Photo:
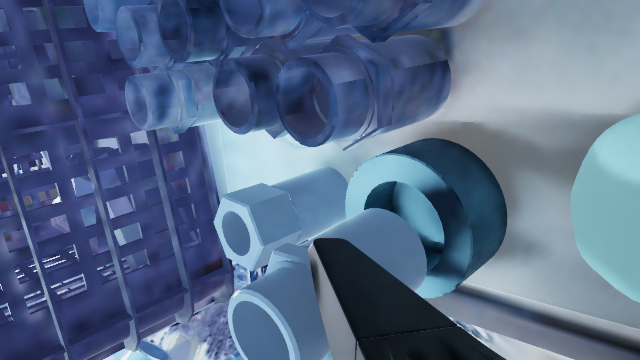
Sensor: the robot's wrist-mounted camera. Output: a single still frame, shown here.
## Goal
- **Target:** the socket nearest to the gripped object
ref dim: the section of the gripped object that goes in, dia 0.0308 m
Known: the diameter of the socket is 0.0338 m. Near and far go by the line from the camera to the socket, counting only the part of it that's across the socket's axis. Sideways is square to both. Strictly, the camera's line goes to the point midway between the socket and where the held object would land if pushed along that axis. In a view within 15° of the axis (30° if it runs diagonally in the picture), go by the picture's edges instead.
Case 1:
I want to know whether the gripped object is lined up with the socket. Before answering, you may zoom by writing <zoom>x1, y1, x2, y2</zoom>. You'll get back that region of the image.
<zoom>180, 40, 500, 360</zoom>
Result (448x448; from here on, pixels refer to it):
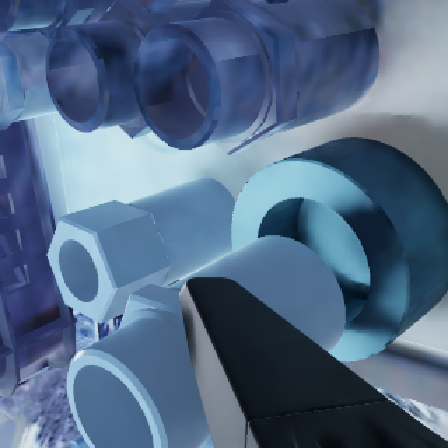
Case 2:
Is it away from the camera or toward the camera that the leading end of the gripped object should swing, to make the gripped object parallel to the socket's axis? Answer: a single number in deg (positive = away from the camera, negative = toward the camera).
-4
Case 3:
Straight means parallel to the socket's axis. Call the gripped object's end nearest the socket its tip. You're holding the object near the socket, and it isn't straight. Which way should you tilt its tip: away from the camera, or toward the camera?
toward
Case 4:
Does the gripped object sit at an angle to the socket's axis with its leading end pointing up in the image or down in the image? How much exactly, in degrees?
Up, 2°
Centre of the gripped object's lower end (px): (288, 296)
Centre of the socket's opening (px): (309, 263)
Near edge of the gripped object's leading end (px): (333, 270)
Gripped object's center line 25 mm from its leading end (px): (221, 342)
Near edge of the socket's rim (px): (355, 234)
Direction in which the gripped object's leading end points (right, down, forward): [0.65, -0.27, 0.70]
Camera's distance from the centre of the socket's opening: 16.2 cm
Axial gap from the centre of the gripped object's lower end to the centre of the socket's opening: 12.0 mm
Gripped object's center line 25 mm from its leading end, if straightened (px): (215, 341)
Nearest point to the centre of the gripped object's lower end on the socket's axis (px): (279, 280)
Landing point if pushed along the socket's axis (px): (317, 278)
